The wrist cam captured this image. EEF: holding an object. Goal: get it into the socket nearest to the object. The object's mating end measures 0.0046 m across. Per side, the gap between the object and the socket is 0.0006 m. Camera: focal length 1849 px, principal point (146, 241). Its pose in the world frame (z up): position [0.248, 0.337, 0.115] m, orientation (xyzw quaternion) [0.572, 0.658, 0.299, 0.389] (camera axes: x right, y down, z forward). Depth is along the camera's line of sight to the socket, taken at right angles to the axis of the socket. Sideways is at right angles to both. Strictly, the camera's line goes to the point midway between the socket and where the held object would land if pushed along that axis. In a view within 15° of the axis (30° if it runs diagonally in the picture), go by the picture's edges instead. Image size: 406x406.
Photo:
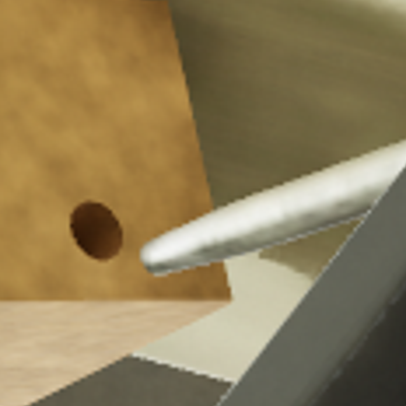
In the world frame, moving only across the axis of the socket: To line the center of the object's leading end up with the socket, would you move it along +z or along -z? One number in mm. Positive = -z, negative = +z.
1
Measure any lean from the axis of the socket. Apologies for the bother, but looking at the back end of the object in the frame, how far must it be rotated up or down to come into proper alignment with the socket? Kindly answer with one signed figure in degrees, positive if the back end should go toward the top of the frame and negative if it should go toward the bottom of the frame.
+6.6°
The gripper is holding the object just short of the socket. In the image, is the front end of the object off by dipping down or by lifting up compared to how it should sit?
up
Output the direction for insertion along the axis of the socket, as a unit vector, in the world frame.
[0.83, -0.56, 0.00]
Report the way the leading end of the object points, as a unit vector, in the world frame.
[0.78, -0.62, -0.09]
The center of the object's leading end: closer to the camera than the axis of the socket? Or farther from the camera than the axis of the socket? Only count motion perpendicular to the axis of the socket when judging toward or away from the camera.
Farther
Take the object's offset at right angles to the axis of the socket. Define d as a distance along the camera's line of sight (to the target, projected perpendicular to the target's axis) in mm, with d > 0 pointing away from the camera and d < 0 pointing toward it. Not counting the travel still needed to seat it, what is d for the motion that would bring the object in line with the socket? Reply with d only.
-3
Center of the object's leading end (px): (154, 258)
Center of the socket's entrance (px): (96, 230)
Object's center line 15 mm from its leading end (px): (267, 218)
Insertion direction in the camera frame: [-0.59, 0.34, 0.73]
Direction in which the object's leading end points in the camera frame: [-0.63, 0.23, 0.74]
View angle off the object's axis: 42.2 degrees
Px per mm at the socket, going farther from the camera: 8.3
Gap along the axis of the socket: 2 mm
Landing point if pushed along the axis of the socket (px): (142, 264)
